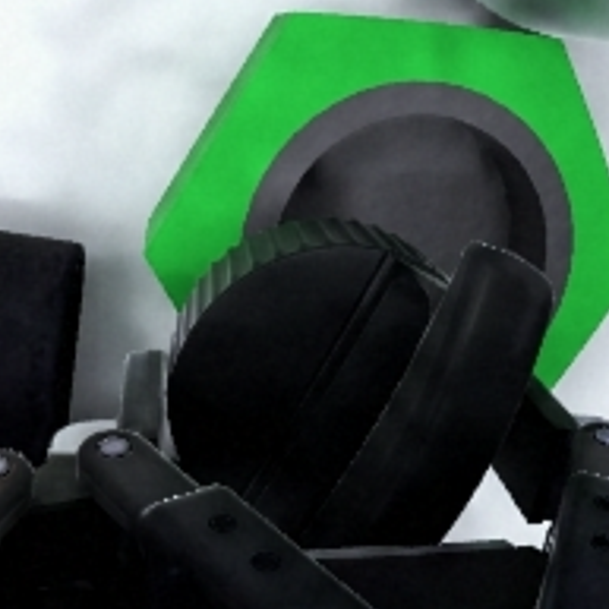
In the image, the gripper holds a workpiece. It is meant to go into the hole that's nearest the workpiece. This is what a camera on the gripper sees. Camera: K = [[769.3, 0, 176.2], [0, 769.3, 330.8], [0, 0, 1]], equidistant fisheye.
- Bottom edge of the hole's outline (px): (401, 392)
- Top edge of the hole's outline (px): (428, 114)
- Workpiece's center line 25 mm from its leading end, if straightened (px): (338, 410)
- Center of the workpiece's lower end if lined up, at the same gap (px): (430, 274)
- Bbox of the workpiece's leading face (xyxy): [168, 215, 457, 482]
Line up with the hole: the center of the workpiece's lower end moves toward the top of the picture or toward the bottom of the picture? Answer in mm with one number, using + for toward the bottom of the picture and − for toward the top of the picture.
-20.8
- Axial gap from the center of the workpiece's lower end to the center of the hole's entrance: 10.4 mm
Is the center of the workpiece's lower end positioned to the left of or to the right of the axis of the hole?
Left
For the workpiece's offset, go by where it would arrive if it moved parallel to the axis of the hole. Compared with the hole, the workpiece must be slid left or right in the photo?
Right
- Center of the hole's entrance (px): (416, 260)
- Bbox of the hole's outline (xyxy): [273, 115, 546, 392]
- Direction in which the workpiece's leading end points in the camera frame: [0.00, -0.39, 0.92]
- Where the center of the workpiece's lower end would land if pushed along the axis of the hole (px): (310, 341)
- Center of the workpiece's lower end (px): (317, 359)
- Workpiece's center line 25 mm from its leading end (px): (338, 412)
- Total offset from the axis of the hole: 32.5 mm
